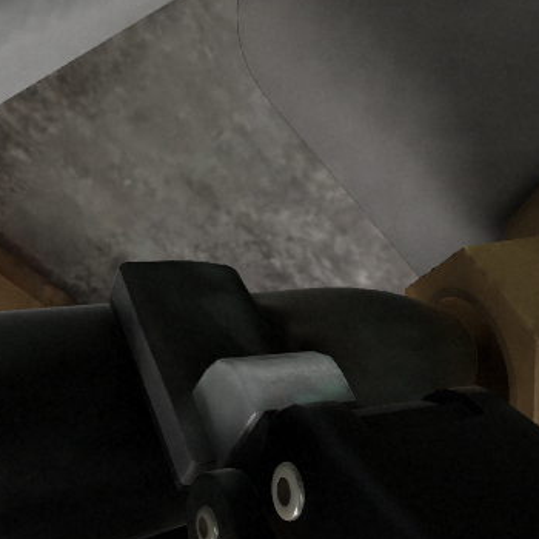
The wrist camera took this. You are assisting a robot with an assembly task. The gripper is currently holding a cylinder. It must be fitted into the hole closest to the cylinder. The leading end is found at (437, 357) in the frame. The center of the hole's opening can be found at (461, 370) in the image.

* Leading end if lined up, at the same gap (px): (441, 375)
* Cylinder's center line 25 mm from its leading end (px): (366, 371)
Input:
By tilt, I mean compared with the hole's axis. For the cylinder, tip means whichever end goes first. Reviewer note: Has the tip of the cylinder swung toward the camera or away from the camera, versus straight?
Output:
The tip has swung 20° away from the camera.
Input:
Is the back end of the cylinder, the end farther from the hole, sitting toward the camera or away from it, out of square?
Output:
Toward the camera
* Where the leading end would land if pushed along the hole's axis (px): (457, 353)
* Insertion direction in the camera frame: [0.93, -0.15, 0.33]
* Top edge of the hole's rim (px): (443, 298)
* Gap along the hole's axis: 5.6 mm
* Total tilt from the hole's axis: 20°
